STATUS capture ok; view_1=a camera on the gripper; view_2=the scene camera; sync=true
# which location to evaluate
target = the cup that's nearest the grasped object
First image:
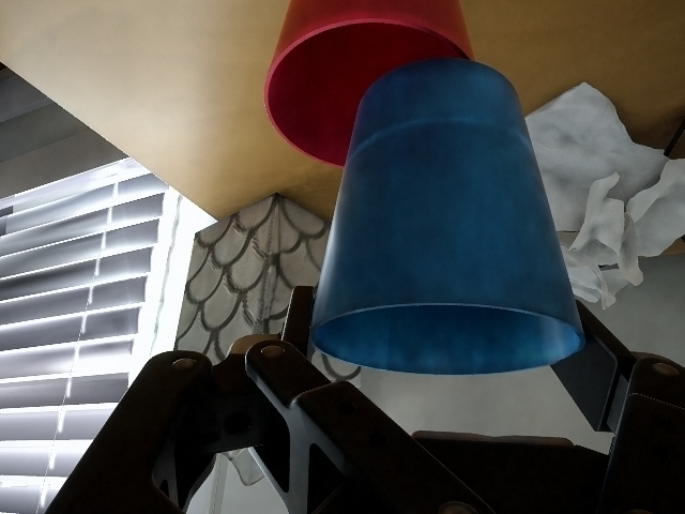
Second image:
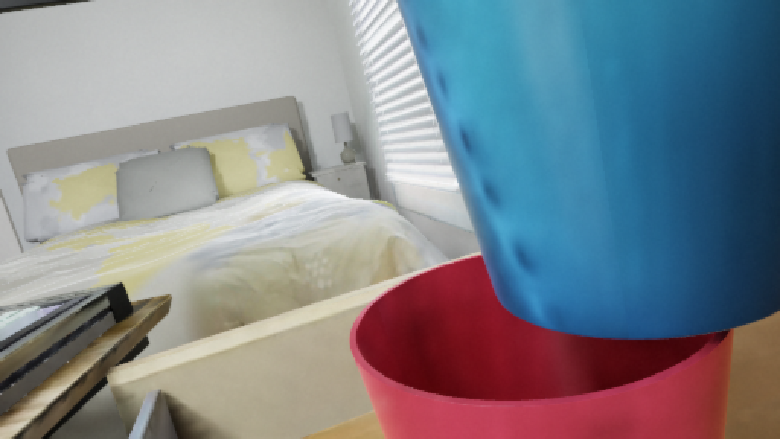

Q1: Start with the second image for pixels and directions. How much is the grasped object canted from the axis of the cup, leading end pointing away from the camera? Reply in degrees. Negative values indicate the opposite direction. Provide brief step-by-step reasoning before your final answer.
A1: If it were straight, the grasped object would be seen about 69° from end-on
It's seen about 68° from end-on
Its rear end leans 69 - 68 = 1° towards the camera, so its leading end points away from the camera
So: +1

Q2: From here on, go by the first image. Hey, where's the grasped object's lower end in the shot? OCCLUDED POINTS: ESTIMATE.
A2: (436,117)

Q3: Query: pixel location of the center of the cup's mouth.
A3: (371,109)

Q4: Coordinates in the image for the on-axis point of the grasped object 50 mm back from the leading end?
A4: (438,243)

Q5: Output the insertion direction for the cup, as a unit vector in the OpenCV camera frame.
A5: [0.04, -0.90, 0.42]

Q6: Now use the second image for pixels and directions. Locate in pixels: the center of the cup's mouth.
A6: (520,299)

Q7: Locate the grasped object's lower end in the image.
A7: (630,274)

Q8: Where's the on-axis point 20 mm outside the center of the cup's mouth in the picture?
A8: (505,212)

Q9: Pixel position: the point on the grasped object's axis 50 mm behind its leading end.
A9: (597,28)

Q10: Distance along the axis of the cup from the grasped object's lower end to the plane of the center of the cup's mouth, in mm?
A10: 2.2 mm

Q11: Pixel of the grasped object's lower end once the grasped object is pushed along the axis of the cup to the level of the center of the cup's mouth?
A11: (631,284)

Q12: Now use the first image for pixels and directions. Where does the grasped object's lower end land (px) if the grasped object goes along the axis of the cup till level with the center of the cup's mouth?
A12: (436,112)

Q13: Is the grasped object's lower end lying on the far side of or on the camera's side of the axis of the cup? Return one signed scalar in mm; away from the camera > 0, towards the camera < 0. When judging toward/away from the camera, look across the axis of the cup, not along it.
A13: +3.2

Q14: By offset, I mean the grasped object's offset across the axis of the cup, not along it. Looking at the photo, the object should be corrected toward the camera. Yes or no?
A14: Yes
